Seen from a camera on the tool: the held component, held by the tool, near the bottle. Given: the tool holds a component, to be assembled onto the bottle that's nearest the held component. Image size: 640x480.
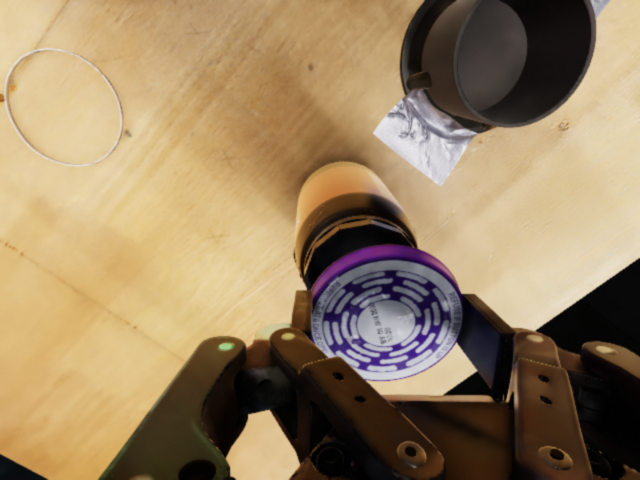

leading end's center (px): (382, 311)
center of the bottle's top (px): (364, 280)
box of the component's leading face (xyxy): [306, 243, 460, 368]
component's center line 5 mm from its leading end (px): (384, 319)
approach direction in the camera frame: [-0.04, -0.38, 0.92]
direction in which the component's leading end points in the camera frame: [-0.01, -0.45, 0.89]
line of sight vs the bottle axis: 30°
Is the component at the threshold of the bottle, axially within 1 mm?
no
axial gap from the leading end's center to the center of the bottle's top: 26 mm
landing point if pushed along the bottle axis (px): (373, 282)
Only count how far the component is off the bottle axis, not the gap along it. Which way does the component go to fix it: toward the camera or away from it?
Toward the camera, 3 mm.
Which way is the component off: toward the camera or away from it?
Away from the camera, 3 mm.
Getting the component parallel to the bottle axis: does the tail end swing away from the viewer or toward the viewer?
toward
